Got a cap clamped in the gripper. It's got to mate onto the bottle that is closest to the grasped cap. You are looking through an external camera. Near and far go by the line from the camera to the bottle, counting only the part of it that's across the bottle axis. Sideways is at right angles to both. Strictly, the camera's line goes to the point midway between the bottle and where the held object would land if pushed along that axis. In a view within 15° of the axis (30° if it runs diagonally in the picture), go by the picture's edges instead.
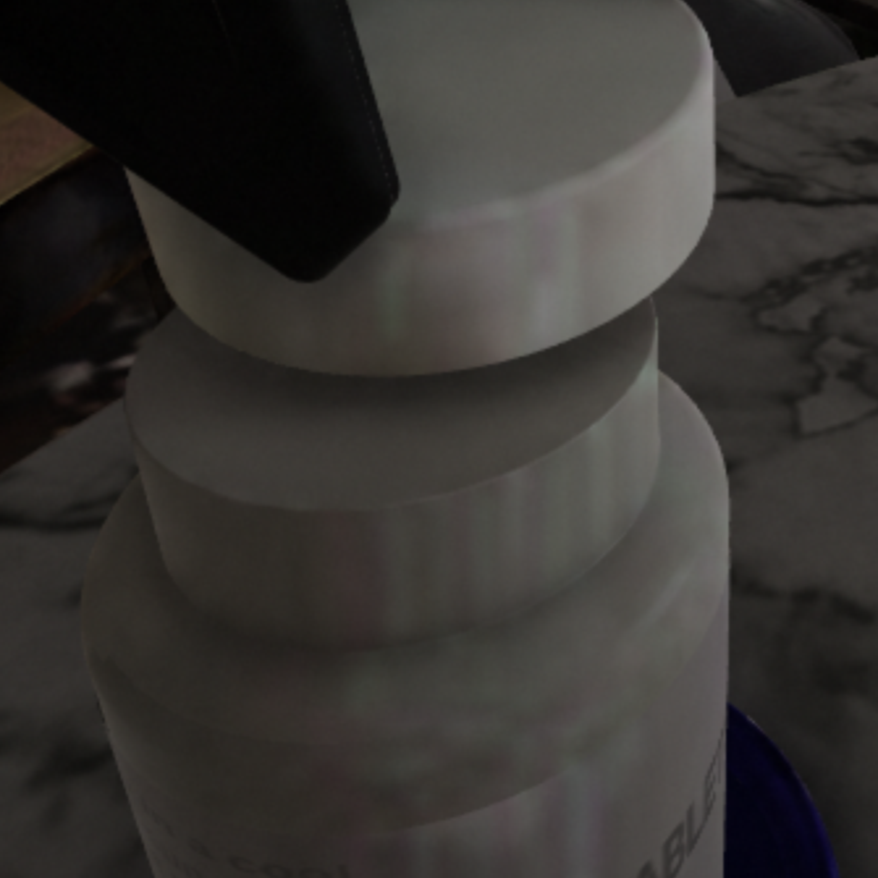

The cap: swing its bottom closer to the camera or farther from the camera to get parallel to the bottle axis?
closer

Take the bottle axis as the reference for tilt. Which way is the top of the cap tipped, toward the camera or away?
toward

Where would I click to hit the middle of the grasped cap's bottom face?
(454, 196)

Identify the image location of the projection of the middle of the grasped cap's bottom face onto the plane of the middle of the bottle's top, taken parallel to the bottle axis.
(460, 246)

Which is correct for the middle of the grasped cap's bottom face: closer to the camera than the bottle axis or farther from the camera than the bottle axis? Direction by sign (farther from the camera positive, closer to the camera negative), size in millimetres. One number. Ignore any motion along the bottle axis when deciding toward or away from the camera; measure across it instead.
13

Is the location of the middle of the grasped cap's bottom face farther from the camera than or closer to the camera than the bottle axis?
farther

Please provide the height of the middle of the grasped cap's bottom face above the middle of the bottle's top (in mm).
5 mm

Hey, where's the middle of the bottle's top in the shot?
(407, 334)
